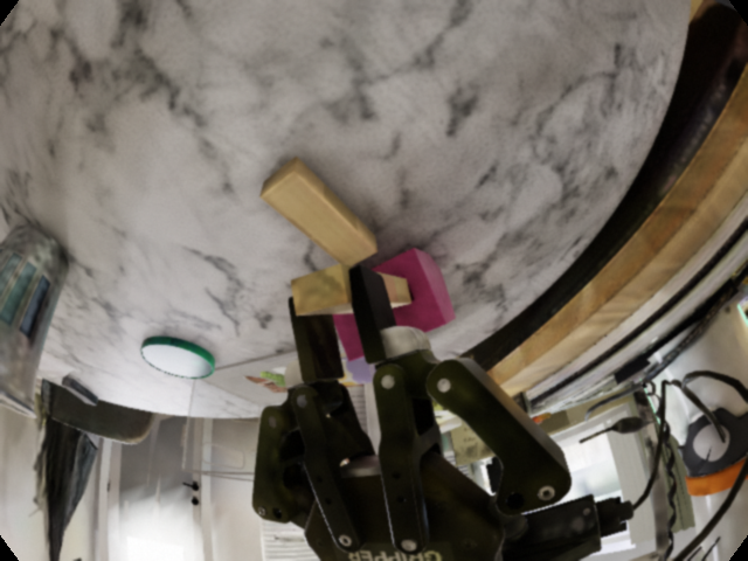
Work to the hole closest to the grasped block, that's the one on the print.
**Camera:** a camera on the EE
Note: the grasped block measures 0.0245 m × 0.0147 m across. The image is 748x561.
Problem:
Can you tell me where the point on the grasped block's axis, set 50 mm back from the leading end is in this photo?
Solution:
(348, 292)
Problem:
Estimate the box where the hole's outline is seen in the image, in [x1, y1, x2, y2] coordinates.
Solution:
[367, 274, 414, 316]
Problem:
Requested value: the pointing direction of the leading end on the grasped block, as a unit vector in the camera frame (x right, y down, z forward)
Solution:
[0.42, 0.07, 0.91]
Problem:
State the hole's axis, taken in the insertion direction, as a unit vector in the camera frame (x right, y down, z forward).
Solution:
[0.40, 0.02, 0.91]
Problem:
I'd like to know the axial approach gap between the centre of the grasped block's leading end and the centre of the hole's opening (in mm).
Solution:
4.7 mm
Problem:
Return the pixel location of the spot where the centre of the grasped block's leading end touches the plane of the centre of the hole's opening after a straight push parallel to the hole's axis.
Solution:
(392, 295)
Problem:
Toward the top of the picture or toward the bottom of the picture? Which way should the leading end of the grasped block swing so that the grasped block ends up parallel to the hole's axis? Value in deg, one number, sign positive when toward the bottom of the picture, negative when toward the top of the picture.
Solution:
-3.0
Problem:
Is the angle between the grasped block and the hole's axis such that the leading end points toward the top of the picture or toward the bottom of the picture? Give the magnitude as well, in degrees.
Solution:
down, 3.0 degrees
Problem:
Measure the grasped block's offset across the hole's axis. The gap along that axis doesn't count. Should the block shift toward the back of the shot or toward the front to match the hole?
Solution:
Toward the back
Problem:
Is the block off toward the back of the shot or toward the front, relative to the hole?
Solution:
Toward the front
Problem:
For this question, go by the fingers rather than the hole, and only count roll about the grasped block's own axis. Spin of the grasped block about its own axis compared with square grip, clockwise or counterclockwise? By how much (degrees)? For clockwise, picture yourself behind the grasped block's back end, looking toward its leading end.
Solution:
clockwise, 6.9 degrees
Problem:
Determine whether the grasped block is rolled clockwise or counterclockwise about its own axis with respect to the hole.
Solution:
clockwise
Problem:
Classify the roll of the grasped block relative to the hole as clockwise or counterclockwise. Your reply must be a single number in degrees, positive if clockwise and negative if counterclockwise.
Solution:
9.7
